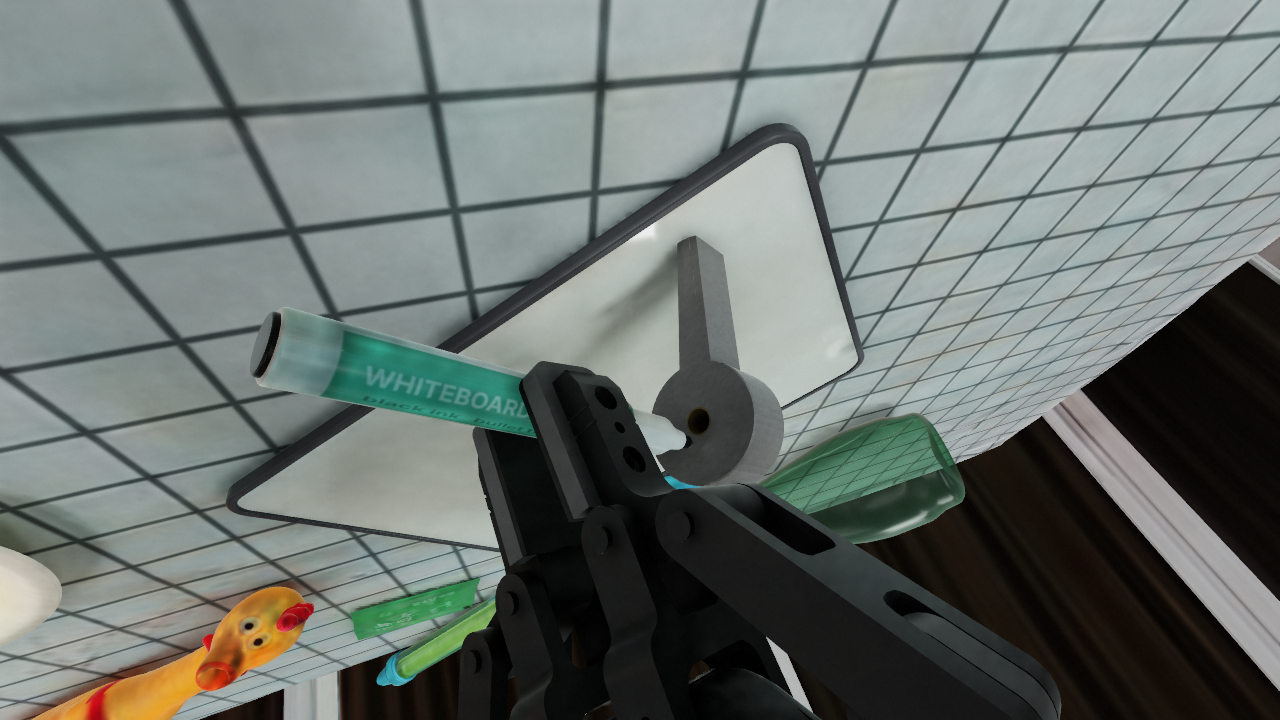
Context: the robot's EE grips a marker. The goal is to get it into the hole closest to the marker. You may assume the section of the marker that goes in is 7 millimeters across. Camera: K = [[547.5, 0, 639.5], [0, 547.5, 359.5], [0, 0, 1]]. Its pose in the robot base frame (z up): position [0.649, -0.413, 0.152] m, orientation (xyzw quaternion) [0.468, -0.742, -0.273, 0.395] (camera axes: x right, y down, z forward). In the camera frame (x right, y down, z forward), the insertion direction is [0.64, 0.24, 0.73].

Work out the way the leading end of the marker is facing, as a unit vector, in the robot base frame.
[-0.86, -0.50, 0.05]
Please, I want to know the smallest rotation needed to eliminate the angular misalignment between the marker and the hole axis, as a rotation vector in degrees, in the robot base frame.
[1, -3, -3]
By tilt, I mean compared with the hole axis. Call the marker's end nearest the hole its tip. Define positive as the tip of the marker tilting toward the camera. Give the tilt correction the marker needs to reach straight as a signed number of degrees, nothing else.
-4.4
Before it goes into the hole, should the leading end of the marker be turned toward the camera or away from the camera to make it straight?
away
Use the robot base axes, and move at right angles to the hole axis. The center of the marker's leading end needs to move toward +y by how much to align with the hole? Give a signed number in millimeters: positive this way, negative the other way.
-3
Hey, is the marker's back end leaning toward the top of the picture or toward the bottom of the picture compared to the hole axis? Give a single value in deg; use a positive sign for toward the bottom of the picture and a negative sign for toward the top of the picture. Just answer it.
-0.1
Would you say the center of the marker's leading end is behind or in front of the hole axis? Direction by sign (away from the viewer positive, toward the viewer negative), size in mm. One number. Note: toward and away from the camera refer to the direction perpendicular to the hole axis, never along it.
-2
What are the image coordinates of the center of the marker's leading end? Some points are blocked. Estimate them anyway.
(692, 443)
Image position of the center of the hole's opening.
(698, 421)
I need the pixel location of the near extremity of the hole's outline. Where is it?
(708, 423)
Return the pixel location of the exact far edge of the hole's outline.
(688, 418)
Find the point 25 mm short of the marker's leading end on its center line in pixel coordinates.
(640, 431)
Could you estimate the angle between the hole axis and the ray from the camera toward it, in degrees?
35.1
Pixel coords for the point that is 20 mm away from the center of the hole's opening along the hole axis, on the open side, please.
(663, 411)
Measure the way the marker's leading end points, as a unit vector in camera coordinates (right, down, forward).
[0.69, 0.25, 0.68]
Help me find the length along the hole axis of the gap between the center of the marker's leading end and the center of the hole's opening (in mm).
3
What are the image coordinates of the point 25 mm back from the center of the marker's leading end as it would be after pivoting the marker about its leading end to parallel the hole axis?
(644, 432)
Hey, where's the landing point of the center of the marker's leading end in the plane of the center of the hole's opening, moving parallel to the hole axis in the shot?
(697, 444)
